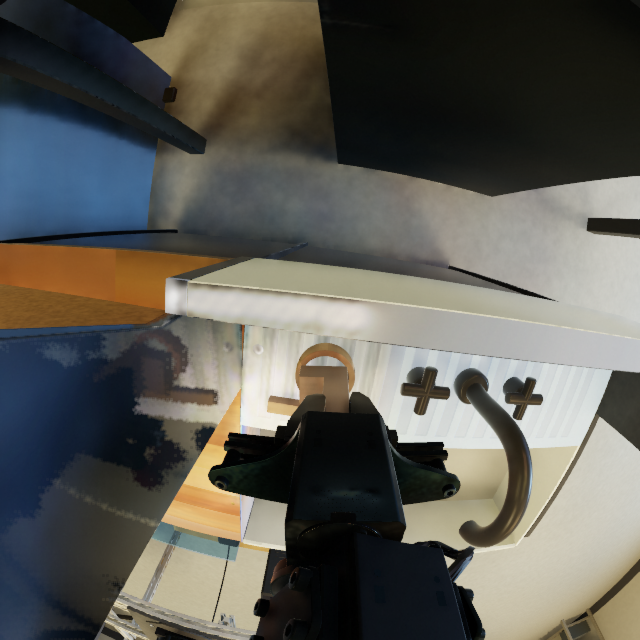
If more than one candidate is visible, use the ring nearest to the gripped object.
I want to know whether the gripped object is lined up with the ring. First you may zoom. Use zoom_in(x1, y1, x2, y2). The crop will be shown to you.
zoom_in(260, 320, 380, 440)
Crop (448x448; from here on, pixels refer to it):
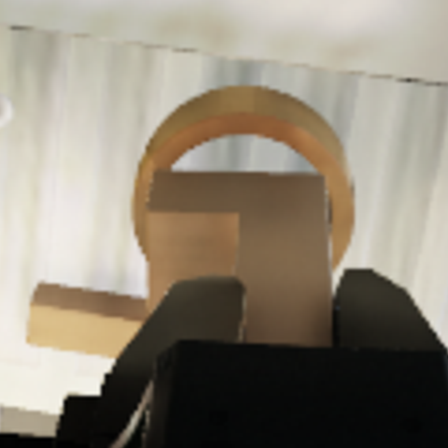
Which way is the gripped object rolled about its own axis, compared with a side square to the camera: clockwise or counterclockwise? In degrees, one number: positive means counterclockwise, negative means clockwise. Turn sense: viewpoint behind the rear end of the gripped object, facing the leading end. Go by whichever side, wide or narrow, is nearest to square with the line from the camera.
2
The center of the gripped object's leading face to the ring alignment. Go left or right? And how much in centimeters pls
Right, 0.06 cm
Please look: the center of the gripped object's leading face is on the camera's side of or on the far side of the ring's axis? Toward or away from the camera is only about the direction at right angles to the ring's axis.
Far side
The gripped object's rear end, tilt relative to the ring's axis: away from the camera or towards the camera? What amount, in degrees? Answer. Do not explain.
Away, 5°
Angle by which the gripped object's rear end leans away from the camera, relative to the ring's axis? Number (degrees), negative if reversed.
5
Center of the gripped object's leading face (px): (238, 239)
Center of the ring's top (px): (243, 217)
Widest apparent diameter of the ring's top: 225 px
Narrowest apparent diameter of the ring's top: 201 px
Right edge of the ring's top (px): (356, 222)
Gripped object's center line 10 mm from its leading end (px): (236, 270)
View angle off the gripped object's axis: 32°
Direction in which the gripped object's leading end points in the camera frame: [0.04, -0.34, 0.94]
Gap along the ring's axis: 0.22 cm
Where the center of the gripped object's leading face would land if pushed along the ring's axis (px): (238, 234)
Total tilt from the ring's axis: 5°
